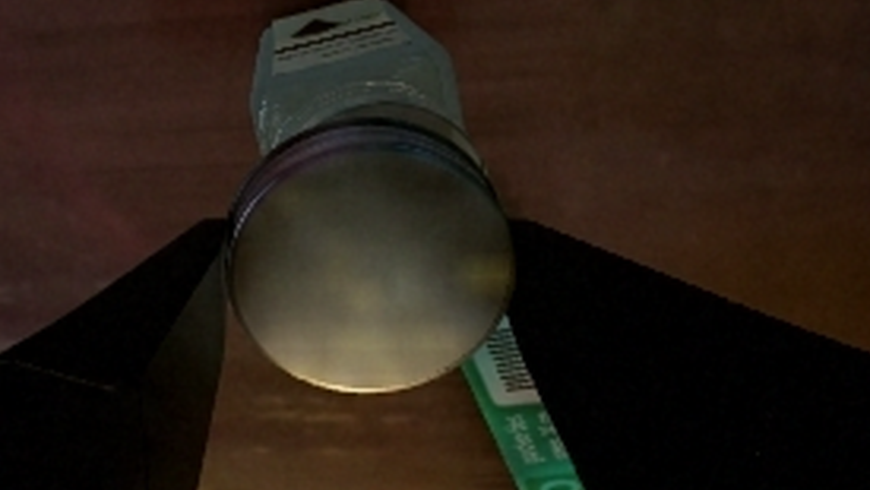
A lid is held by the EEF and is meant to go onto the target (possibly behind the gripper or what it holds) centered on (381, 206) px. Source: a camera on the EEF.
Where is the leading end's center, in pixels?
[360, 245]
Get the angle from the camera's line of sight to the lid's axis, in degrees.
29.5
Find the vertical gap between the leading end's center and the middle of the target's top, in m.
0.0127
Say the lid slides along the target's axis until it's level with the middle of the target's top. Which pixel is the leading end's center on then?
[352, 211]
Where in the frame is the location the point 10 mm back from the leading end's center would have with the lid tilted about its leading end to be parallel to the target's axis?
[367, 277]
